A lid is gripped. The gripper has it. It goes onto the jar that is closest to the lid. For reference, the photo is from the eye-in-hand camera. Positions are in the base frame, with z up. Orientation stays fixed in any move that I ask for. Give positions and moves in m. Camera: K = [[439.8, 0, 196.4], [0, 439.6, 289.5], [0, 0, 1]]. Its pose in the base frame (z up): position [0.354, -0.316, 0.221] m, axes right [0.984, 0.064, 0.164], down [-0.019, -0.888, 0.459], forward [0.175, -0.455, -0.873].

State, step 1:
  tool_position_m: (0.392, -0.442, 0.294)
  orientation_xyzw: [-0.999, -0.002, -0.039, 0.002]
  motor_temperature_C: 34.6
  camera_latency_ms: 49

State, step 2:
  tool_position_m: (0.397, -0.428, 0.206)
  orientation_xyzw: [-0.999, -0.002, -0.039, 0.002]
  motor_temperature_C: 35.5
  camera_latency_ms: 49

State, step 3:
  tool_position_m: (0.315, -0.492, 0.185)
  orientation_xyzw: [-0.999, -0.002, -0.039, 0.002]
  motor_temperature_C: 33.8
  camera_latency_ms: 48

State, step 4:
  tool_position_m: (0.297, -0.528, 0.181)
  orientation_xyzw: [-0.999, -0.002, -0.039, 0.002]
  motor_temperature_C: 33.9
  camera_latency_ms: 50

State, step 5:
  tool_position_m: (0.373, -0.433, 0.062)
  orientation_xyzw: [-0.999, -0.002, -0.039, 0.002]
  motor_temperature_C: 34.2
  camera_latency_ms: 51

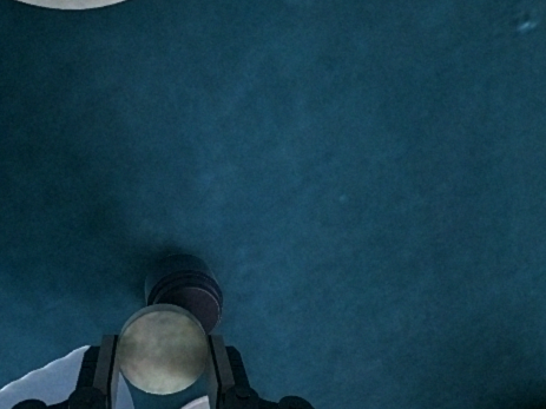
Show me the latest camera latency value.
51 ms

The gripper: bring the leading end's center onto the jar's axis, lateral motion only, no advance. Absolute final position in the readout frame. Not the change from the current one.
(0.388, -0.429, 0.062)

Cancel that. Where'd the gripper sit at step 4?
(0.297, -0.528, 0.181)
